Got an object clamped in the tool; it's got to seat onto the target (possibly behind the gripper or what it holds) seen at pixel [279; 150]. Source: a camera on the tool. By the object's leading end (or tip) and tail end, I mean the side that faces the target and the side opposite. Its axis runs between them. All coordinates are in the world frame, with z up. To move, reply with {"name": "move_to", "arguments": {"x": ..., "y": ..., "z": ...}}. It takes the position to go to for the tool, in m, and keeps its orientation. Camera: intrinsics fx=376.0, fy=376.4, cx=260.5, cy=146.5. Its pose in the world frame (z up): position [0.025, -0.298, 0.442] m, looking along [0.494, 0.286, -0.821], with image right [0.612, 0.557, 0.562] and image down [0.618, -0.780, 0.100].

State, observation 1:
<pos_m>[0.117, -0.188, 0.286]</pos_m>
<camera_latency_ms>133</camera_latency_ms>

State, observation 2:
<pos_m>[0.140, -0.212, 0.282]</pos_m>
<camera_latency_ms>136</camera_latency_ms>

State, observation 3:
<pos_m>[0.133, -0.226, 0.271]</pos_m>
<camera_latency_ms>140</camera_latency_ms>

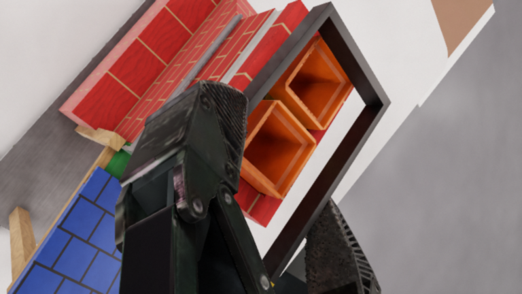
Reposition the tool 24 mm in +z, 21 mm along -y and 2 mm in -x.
{"name": "move_to", "arguments": {"x": 0.131, "y": -0.247, "z": 0.295}}
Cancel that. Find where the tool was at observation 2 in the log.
[0.140, -0.212, 0.282]
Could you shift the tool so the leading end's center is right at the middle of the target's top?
{"name": "move_to", "arguments": {"x": 0.135, "y": -0.221, "z": 0.269}}
